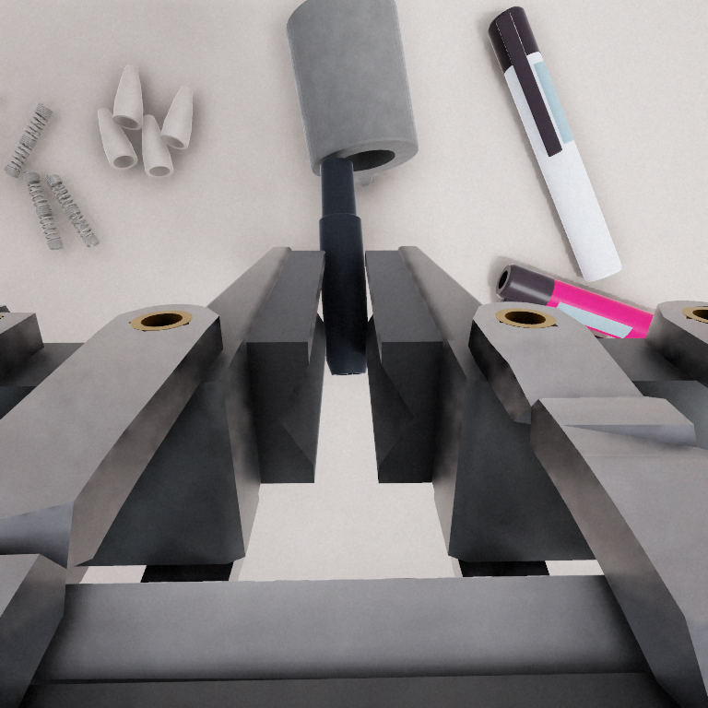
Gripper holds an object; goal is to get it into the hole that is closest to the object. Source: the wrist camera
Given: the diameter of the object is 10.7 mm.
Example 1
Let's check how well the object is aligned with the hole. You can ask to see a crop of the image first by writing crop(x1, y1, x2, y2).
crop(210, 50, 490, 330)
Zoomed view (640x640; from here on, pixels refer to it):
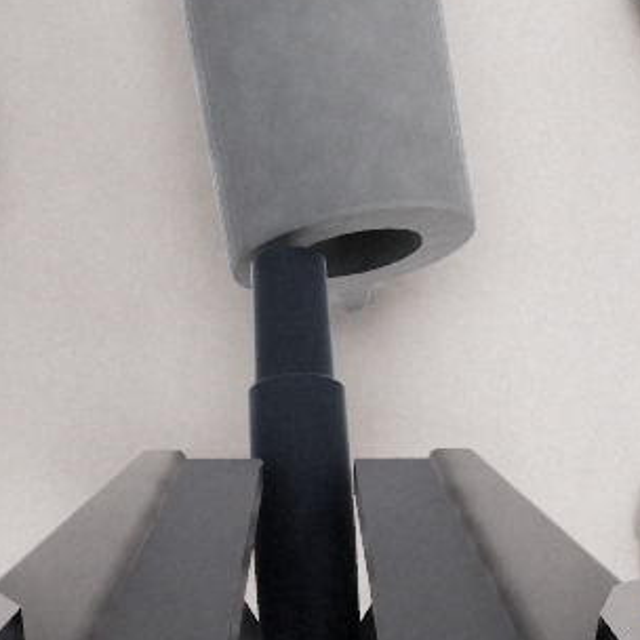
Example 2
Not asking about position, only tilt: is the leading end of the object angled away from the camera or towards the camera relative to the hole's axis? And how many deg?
11° away
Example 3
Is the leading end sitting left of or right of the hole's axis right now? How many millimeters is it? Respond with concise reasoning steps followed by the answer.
Leading end at (288, 265), hole at (353, 254)
Gap along the axis ≈ 2.2 mm
Pushed straight in, it lands at (284, 243)
Its miss has a component of 65.5 px left
Scale that way ≈ 9.15 px/mm
Offset = 65.5 / 9.15 = 7.2 mm
Final answer: 7.2 mm left
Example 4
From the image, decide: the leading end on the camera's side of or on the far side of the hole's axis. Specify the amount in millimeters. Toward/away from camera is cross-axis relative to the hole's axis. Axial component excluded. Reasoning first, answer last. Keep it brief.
Leading end at (288, 265), hole at (353, 254)
Gap along the axis ≈ 2.2 mm
Pushed straight in, it lands at (284, 243)
Its miss has a component of 24.2 px towards the camera
Scale that way ≈ 2.78 px/mm
Offset = 24.2 / 2.78 = 8.7 mm
Final answer: 8.7 mm to the camera's side
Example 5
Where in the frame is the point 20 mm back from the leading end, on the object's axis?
(299, 449)
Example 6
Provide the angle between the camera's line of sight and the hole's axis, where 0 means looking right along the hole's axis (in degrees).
74
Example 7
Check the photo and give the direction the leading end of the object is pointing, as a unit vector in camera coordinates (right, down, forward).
[-0.06, -0.99, 0.09]
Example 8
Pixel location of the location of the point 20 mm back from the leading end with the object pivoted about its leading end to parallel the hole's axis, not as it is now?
(321, 454)
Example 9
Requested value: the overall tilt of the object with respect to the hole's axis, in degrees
13
